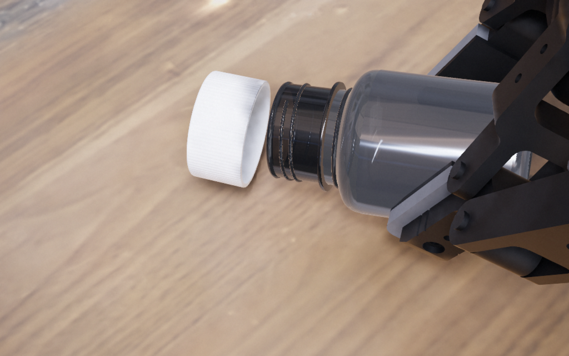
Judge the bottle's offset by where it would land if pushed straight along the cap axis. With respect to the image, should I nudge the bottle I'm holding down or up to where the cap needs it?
down
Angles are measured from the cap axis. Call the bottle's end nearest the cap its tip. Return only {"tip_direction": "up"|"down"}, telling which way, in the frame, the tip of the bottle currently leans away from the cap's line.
{"tip_direction": "down"}
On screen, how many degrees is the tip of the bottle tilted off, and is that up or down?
4°, down
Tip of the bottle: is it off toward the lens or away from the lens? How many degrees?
Away from the lens, 7°
